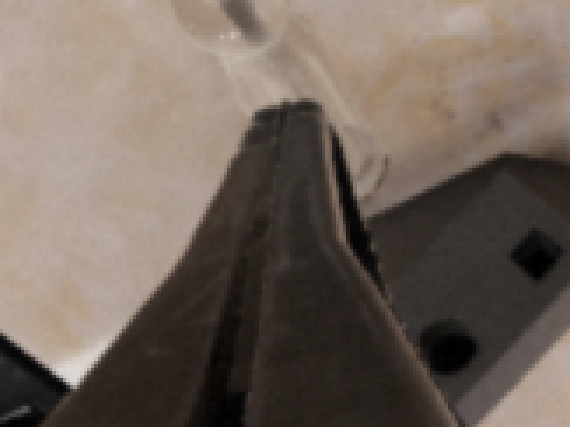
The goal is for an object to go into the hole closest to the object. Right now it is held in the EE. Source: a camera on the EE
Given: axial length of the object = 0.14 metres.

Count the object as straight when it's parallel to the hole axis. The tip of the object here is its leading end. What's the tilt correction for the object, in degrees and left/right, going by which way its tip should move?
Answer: 2° right
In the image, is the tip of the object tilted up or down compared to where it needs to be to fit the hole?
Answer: up
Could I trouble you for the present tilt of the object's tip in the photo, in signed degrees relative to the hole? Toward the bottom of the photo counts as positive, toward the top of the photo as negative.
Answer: -5°
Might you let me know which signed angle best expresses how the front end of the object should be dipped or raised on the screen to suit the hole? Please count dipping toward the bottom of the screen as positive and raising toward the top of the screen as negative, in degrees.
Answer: +5°
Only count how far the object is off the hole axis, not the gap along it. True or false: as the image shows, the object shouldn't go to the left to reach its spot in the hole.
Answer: False
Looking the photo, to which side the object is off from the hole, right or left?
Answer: Right
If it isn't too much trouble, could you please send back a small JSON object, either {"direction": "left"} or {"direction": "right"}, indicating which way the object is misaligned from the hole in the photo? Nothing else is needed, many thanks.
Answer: {"direction": "right"}
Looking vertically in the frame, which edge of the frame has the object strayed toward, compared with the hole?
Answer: The top edge
